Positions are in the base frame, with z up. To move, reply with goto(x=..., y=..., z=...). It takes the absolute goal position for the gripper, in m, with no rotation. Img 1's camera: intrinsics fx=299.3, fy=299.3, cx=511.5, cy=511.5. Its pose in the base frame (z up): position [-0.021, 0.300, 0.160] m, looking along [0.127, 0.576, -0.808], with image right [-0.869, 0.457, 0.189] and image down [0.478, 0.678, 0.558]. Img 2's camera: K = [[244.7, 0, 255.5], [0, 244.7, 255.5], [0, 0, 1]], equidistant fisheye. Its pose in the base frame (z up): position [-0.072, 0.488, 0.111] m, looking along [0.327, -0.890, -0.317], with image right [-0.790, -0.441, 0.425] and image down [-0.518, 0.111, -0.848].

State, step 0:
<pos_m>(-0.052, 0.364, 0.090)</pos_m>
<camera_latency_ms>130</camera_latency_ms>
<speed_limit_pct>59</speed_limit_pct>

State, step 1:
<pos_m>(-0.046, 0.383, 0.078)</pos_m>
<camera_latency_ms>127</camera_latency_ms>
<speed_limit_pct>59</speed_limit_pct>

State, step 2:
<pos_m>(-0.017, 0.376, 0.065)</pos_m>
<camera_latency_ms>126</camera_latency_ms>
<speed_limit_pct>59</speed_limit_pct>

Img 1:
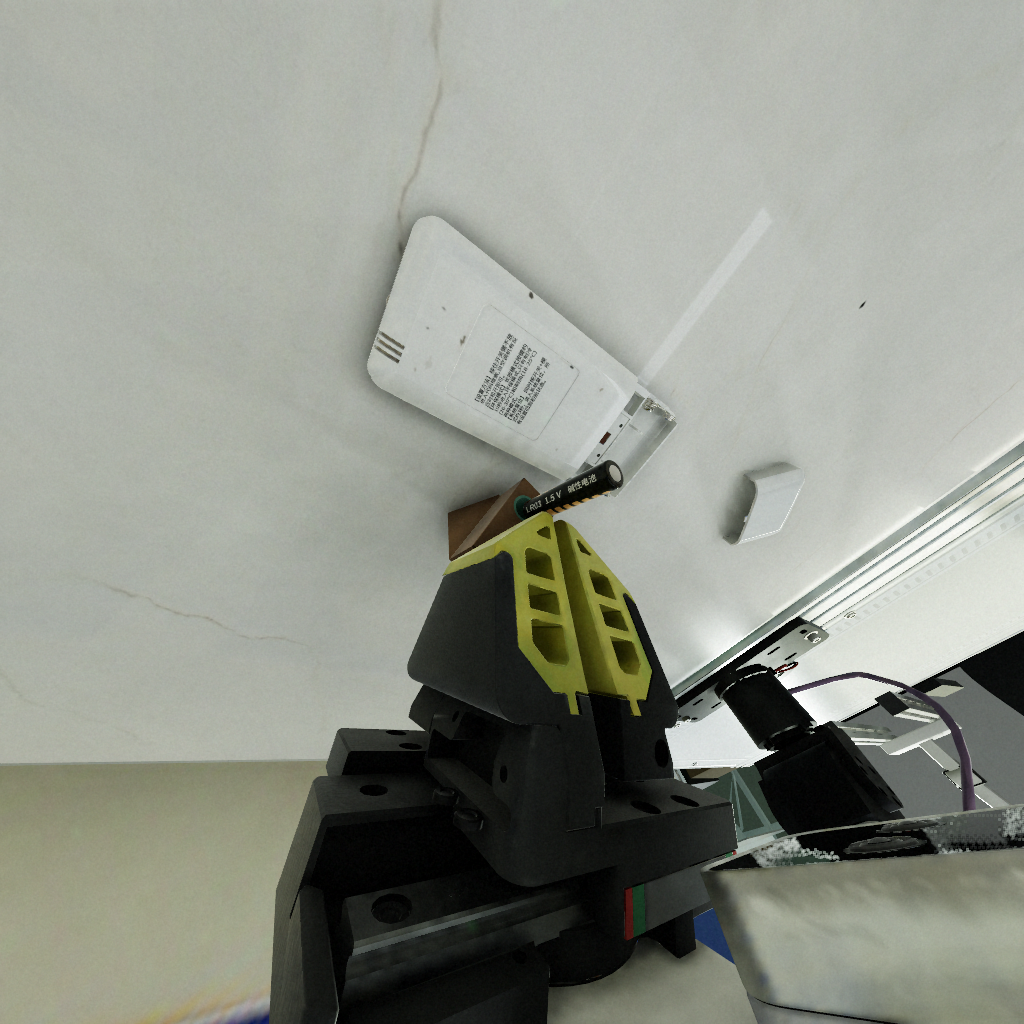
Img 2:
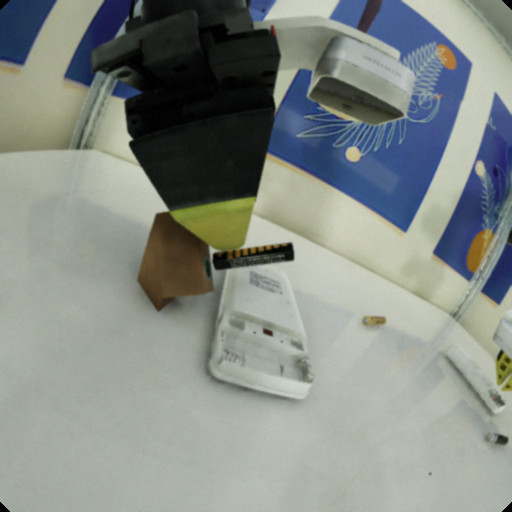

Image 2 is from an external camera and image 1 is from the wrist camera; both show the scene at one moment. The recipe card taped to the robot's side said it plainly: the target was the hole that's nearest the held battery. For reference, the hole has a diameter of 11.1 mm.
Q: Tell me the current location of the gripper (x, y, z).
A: (-0.017, 0.376, 0.065)
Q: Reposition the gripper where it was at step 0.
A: goto(x=-0.052, y=0.364, z=0.090)
